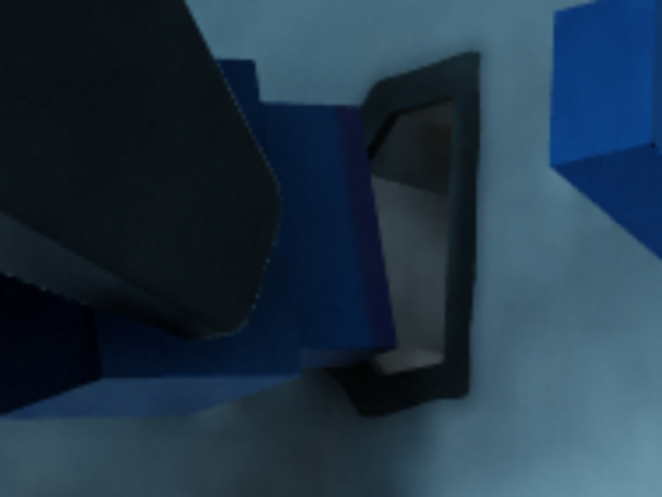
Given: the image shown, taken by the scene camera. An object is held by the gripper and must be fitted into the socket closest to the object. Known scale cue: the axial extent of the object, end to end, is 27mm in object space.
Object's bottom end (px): (341, 240)
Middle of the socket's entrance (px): (398, 238)
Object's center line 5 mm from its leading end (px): (284, 239)
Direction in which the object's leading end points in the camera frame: [0.70, 0.04, 0.71]
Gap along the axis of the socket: 5 mm
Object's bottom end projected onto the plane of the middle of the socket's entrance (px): (394, 253)

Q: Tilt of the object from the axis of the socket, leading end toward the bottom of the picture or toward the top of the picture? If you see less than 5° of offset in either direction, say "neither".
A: Up

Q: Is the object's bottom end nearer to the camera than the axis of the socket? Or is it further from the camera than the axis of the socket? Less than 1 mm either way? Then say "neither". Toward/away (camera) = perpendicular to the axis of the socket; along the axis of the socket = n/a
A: neither

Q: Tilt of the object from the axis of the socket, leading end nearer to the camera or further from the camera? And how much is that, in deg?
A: 3° further

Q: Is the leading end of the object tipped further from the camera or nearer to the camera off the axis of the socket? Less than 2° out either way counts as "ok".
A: Further
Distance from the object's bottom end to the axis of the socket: 1 mm
